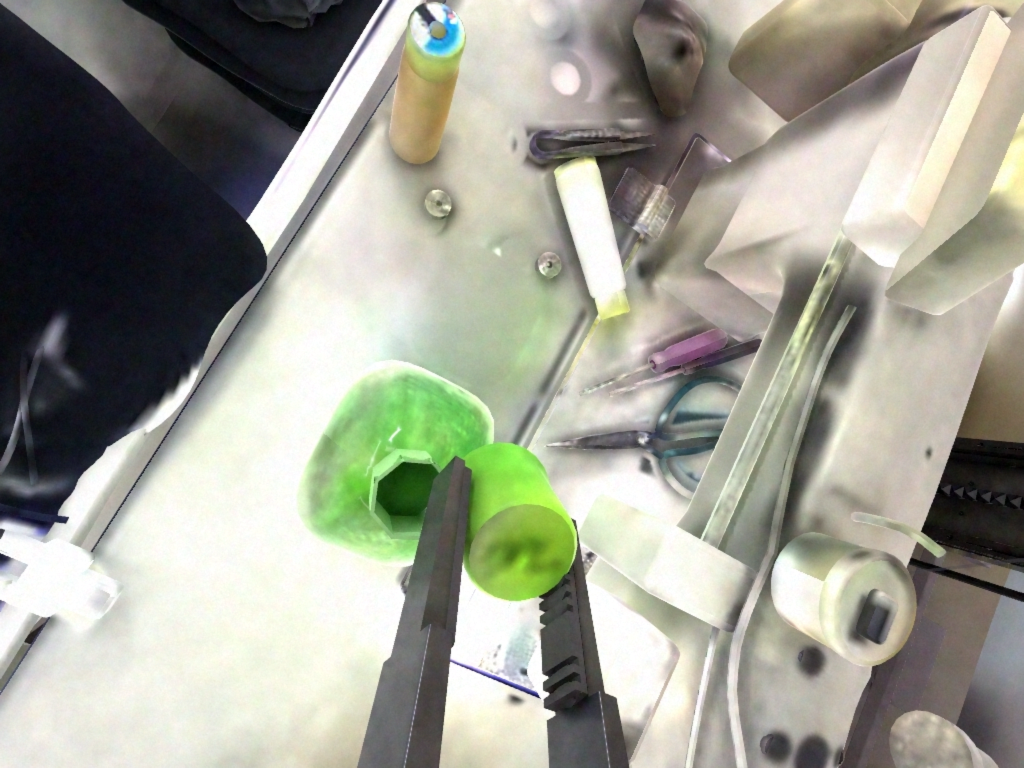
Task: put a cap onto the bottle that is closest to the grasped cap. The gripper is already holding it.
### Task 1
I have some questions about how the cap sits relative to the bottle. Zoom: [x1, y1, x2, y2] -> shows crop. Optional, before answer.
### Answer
[320, 330, 670, 680]
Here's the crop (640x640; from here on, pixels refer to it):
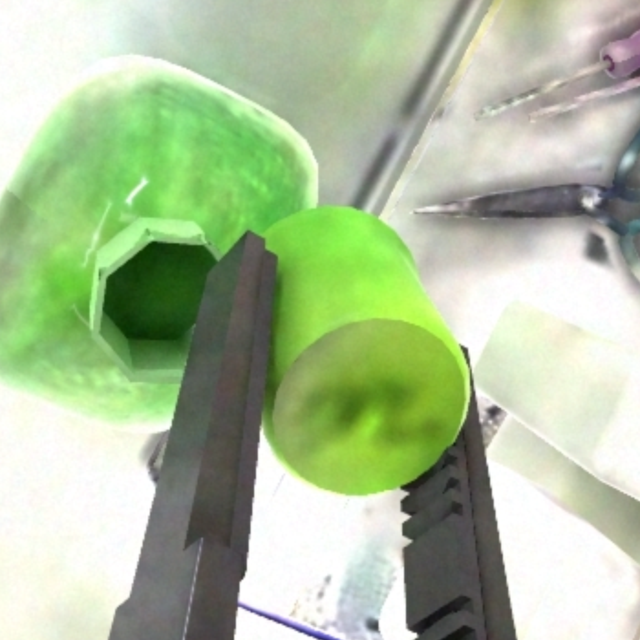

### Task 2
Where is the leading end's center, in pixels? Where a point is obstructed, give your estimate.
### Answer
[323, 297]

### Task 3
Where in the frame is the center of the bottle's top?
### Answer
[171, 309]

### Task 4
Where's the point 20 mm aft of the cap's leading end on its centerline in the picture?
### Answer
[349, 351]

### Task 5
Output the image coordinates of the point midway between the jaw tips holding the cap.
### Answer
[342, 316]

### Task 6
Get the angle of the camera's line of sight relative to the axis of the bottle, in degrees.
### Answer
13.9

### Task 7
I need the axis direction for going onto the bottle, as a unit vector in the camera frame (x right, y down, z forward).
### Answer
[-0.29, 0.00, 0.96]

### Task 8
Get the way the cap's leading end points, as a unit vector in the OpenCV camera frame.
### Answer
[-0.24, -0.24, 0.94]

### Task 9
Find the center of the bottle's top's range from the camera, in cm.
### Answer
18.5 cm

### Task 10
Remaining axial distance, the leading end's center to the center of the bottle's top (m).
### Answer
Unclear when looking along the axis: probably 0.0060 to 0.0260 m. A side view would help.

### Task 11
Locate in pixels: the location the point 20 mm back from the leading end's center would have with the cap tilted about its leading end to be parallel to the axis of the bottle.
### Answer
[355, 323]

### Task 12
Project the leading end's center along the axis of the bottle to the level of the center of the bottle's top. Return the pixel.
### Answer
[303, 281]

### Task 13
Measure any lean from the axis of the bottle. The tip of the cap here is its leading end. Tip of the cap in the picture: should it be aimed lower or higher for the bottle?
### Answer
lower

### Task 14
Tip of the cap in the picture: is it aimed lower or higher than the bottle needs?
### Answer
higher

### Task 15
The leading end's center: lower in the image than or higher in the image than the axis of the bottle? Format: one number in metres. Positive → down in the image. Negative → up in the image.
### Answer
-0.0040

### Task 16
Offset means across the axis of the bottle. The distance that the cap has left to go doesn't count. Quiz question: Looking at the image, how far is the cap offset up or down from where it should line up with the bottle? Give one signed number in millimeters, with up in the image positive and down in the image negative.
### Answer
+4.0 mm

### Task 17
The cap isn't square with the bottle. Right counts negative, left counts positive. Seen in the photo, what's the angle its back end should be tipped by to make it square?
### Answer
-2.4°

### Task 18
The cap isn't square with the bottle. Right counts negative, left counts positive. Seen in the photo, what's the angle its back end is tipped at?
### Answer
2.4°
